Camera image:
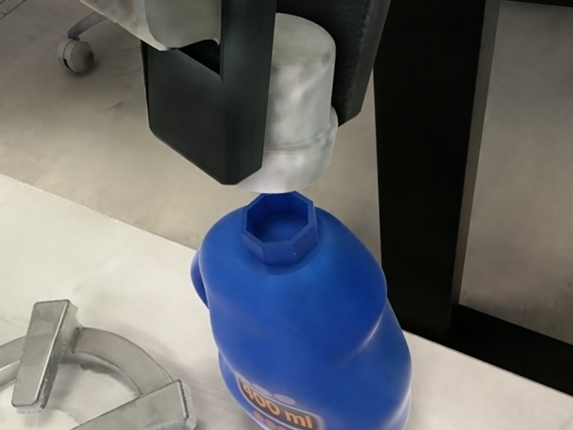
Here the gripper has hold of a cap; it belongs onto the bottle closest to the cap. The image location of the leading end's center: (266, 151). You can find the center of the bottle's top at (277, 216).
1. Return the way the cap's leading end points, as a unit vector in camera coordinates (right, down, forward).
[-0.08, 0.70, 0.71]
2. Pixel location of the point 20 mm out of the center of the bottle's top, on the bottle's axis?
(262, 159)
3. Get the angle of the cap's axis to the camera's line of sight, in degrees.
52 degrees
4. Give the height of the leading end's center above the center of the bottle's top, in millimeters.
32.9 mm
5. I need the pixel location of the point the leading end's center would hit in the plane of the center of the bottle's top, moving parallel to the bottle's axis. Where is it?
(291, 253)
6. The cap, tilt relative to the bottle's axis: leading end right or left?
Left
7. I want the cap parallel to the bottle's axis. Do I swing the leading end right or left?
Right
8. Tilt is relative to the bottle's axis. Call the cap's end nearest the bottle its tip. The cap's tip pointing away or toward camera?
toward
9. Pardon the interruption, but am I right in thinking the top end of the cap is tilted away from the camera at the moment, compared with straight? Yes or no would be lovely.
Yes
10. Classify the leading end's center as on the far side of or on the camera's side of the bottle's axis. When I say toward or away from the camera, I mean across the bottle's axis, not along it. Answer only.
Camera's side
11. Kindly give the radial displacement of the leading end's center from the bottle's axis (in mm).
12.4 mm
